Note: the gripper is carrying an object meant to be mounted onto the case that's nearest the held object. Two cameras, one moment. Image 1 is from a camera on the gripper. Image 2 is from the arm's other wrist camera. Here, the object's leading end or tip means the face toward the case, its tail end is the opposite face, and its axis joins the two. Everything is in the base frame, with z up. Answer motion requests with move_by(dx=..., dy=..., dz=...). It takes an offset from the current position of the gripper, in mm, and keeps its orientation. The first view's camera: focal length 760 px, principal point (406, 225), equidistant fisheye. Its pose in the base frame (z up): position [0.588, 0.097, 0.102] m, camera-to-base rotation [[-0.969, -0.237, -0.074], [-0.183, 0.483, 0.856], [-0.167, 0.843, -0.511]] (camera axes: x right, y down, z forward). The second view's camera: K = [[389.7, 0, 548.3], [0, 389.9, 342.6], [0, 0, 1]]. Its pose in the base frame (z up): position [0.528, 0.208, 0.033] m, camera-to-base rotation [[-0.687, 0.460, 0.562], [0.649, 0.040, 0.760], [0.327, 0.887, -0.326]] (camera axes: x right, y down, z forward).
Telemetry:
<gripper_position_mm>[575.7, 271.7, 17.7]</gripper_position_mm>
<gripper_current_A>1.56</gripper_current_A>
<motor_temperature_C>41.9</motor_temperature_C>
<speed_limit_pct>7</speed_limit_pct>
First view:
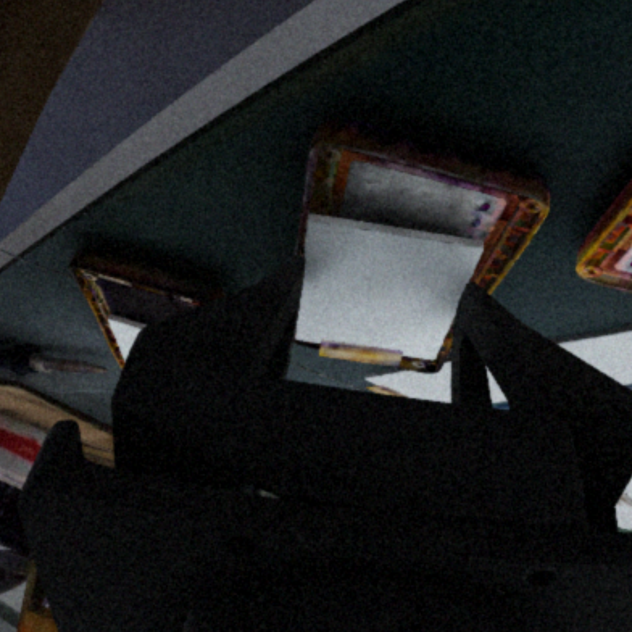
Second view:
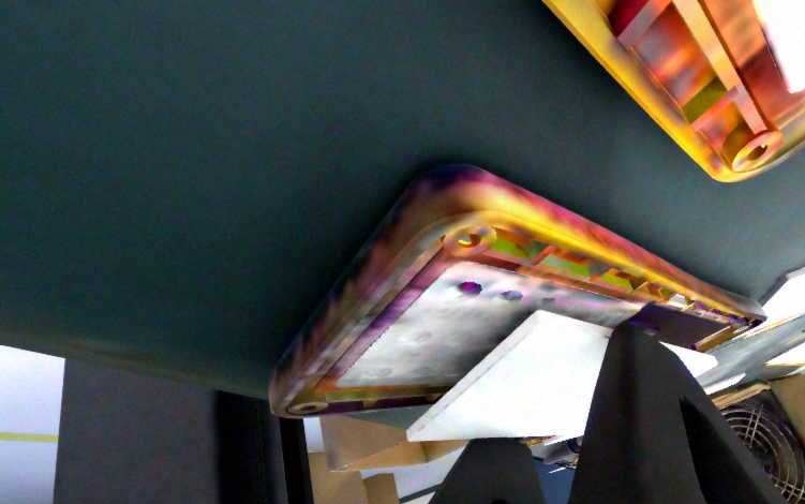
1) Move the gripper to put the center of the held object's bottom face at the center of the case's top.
move_by(dx=-2.4, dy=11.3, dz=-7.5)
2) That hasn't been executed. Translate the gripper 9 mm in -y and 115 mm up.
move_by(dx=0.0, dy=-9.0, dz=115.0)
